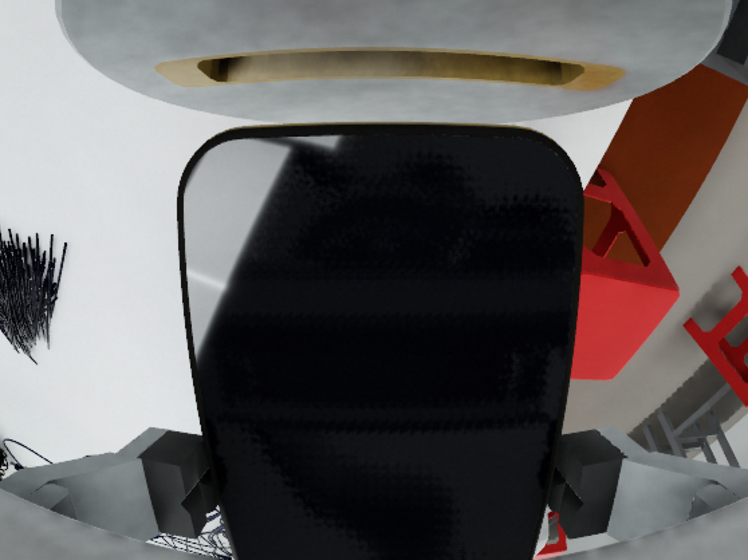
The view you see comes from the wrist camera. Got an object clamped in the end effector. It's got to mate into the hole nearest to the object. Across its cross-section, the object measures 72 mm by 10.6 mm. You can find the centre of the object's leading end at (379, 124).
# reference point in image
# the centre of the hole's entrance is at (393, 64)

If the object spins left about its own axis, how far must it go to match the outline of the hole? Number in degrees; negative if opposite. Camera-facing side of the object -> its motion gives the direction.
-1
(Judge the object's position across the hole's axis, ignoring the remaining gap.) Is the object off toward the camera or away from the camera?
toward the camera
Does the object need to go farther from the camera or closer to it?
Farther from the camera, by 6 mm.
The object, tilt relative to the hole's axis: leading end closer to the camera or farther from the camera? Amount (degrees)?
closer, 4°
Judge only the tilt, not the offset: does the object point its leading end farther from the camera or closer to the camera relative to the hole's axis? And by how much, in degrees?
closer, 4°
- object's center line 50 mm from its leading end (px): (380, 399)
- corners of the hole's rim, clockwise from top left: (190, 61), (592, 66), (563, 86), (215, 83)
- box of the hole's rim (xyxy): [190, 61, 592, 86]
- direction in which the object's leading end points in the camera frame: [0.00, -0.99, -0.11]
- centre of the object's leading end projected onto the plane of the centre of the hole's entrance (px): (379, 53)
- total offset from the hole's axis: 6 mm
